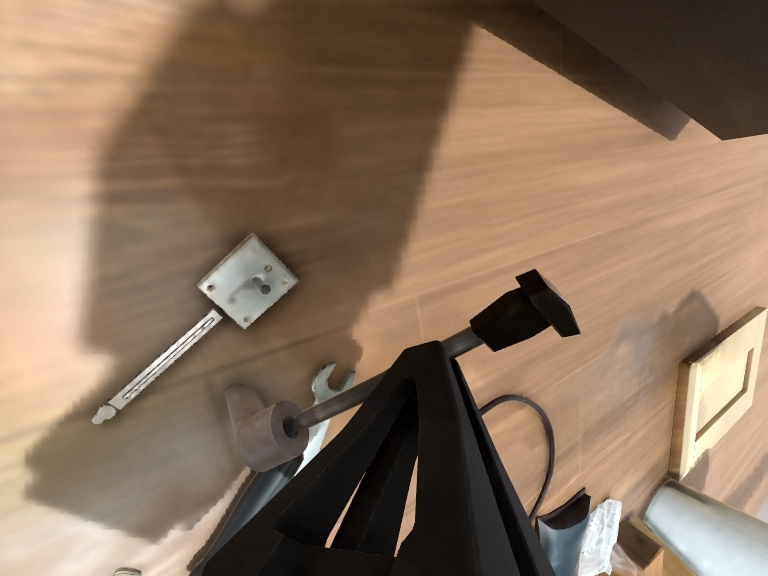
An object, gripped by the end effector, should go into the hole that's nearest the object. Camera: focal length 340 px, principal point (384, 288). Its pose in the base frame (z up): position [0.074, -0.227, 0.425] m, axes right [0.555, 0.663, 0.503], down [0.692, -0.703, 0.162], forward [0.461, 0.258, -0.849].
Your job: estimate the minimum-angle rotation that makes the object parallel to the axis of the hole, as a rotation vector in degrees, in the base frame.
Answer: [-3, 2, -2]
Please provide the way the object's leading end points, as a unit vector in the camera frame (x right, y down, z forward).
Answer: [-0.80, 0.49, 0.33]
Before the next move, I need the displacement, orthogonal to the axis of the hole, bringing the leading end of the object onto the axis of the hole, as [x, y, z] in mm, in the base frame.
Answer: [0.1, 0.0, 0.0]
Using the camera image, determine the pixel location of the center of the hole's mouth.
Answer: (290, 427)
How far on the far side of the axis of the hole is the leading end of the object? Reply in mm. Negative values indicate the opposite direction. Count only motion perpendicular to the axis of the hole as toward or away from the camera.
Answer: 0.0
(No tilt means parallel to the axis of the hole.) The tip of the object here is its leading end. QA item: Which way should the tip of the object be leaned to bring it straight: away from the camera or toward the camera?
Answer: The tip should be leaned 4° toward the camera.
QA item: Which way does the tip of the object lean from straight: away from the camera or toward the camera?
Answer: The tip leans 4° away from the camera.
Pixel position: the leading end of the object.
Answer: (294, 425)
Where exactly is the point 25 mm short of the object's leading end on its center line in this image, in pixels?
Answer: (342, 400)
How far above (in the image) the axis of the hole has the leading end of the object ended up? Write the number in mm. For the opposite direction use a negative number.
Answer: 0.0
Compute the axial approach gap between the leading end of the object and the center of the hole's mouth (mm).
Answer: 2.0 mm
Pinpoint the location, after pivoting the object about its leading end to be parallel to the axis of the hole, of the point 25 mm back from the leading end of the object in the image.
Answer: (345, 400)
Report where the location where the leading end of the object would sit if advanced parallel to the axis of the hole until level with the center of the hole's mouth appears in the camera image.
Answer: (290, 427)
